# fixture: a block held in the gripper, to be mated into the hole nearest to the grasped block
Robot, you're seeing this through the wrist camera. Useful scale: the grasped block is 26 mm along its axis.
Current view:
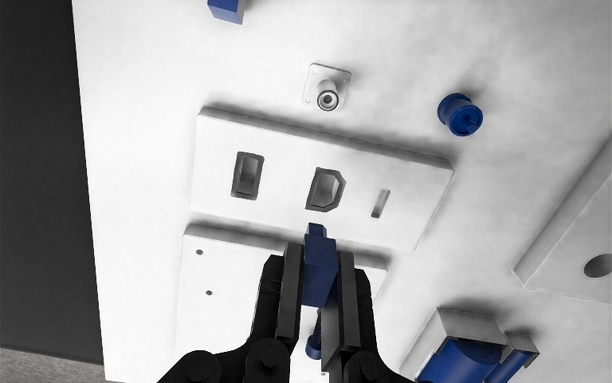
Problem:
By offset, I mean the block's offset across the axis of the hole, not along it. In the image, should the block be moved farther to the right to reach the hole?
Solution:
Yes

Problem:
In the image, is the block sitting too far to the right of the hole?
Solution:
No

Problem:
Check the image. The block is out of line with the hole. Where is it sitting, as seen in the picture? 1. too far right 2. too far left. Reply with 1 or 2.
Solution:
2

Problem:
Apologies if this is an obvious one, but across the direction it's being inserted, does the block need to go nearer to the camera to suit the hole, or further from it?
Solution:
nearer

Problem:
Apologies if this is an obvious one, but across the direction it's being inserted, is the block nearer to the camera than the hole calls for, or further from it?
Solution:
further

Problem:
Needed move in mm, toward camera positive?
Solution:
6.0 mm
